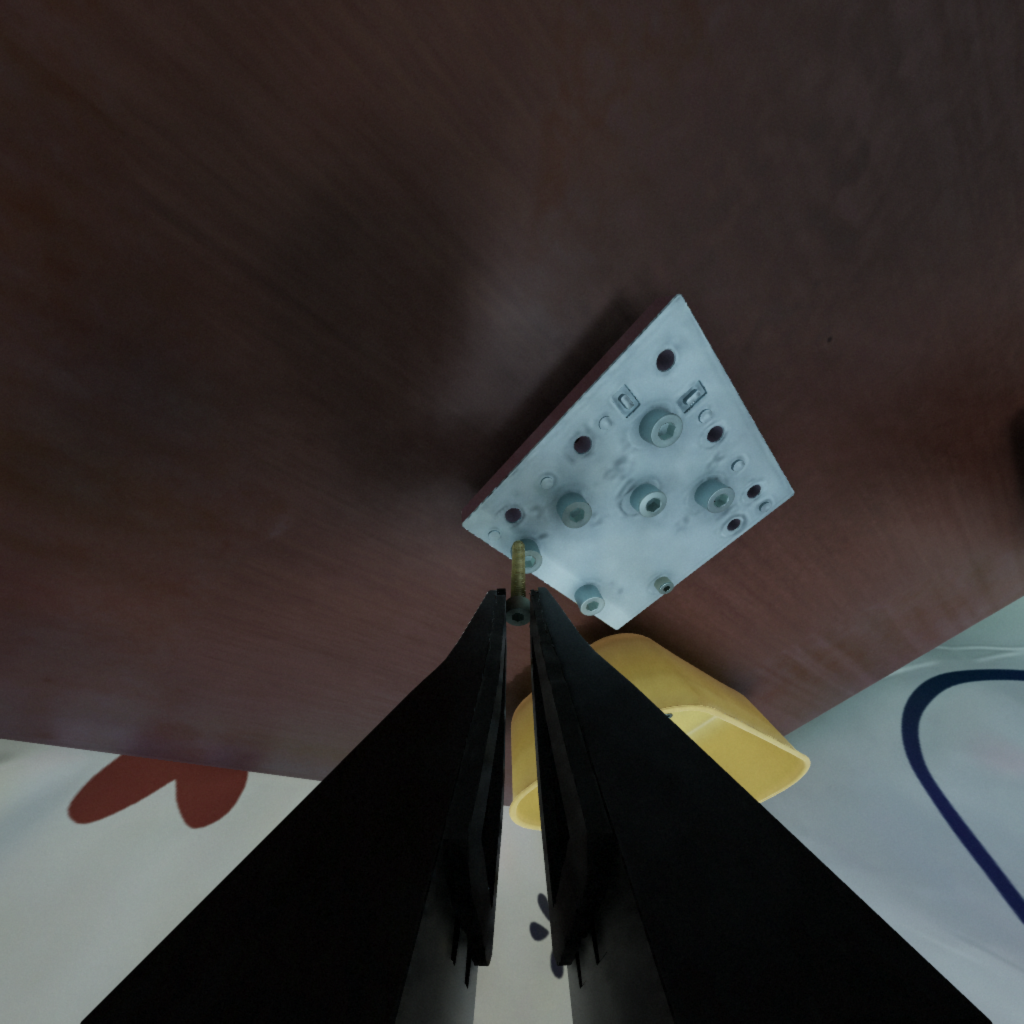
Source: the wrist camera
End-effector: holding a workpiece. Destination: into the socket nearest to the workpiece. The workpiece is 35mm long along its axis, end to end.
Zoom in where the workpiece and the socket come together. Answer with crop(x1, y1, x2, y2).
crop(470, 490, 590, 610)
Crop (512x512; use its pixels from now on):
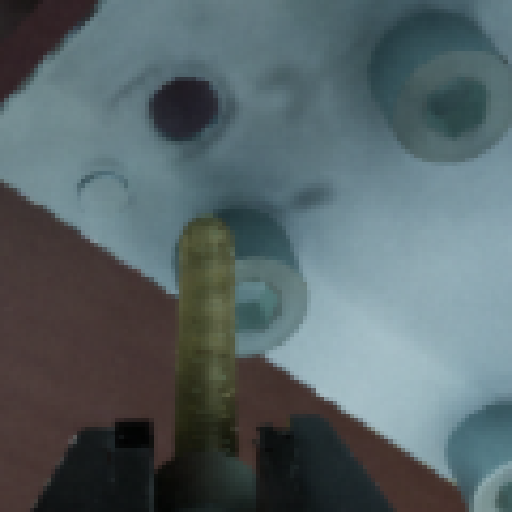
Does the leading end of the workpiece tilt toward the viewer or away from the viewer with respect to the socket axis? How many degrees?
toward, 1 degree
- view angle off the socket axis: 31 degrees
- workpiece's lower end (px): (207, 229)
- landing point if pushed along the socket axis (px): (189, 169)
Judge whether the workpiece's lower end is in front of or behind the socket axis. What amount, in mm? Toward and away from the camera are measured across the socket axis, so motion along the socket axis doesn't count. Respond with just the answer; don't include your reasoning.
behind, 6.9 mm
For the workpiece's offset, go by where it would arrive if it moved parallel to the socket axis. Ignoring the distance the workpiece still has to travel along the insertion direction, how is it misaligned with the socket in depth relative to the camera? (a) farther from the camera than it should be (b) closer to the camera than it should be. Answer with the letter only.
a
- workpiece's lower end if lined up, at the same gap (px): (203, 166)
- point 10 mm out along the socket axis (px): (202, 163)
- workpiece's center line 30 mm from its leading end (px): (205, 487)
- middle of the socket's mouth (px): (184, 108)
